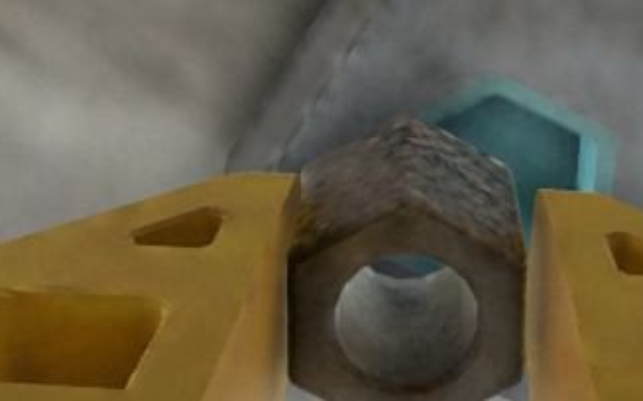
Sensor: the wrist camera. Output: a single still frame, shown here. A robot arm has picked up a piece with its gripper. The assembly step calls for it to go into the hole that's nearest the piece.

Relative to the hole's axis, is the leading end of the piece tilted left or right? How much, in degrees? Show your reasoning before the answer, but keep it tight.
Leading end at [406, 224]
10 mm back along its center line: [407, 291]
If it were straight, that would be at [406, 311]
The difference has a component of 1.7 px right
At about 13.4 px/mm, that's 1.7 / 13.4 = 0.1 mm
Its rear end leans asin(0.1 / 10) = 1° that way, so its leading end points left
Final answer: 1° left

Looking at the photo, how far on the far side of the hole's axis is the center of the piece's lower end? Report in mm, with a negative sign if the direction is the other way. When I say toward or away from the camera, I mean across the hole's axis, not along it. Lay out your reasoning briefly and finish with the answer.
Leading end at [406, 224], hole at [490, 192]
Gap along the axis ≈ 7.0 mm
Pushed straight in, it lands at [406, 172]
Its miss has a component of 25.7 px towards the camera
Scale that way ≈ 9.4 px/mm
Offset = 25.7 / 9.4 = 2.7 mm
Final answer: -2.7

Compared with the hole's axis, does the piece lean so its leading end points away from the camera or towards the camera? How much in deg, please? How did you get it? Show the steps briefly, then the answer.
If it were straight, the piece would be seen about 39° from end-on
It's seen about 29° from end-on
Its rear end leans 39 - 29 = 10° towards the camera, so its leading end points away from the camera
Final answer: 10° away
